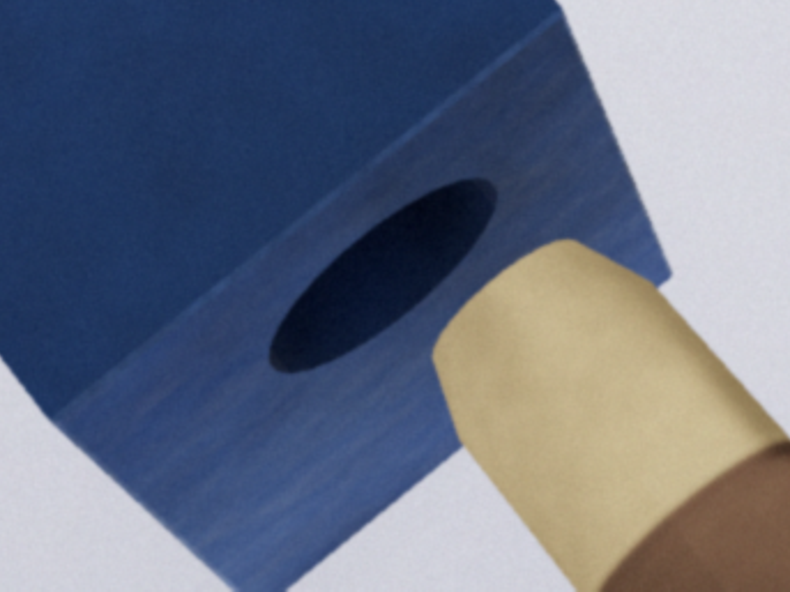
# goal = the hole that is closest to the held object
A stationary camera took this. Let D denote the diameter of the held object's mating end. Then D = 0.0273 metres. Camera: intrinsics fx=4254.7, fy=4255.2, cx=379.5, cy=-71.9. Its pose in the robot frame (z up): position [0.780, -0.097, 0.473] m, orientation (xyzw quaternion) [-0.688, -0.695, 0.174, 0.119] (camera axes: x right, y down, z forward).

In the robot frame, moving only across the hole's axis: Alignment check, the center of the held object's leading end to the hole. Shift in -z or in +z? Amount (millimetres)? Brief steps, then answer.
Move right ≈ -7.6 mm, along [-0.62, 0.77, 0.16]
Move away from the camera ≈ 5.1 mm, along [-0.10, 0.13, -0.99]
z: -7.6 × 0.16 + 5.1 × -0.99 = -6.3 mm
Answer: 6.3 mm -z
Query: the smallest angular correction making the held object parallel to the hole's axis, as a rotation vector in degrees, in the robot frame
[0, -1, 0]
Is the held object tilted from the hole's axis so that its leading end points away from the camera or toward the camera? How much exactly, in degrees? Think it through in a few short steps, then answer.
If it were straight, the held object would be seen about 73° from end-on
It's seen about 74° from end-on
Its back end leans 74 - 73 = 1° away from the camera, so its leading end points toward the camera
Answer: 1° toward
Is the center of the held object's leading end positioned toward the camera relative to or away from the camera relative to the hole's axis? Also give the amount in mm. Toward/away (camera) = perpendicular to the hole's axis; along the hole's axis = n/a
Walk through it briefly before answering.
Leading end at (499, 294), hole at (384, 276)
Gap along the axis ≈ 10.5 mm
Pushed straight in, it lands at (433, 215)
Its miss has a component of 15.8 px toward the camera
Scale that way ≈ 3.13 px/mm
Offset = 15.8 / 3.13 = 5.0 mm
Answer: 5.0 mm toward
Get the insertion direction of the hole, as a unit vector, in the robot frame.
[-0.78, -0.63, 0.00]
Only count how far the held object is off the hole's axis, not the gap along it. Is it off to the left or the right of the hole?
right
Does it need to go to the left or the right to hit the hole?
left
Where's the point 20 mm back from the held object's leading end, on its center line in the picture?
(629, 450)
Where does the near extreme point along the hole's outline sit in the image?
(354, 242)
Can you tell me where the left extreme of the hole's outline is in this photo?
(272, 368)
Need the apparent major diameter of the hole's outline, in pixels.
287
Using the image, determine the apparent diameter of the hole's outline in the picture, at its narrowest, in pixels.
88
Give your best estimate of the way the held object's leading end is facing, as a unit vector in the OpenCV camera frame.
[-0.61, -0.71, 0.35]
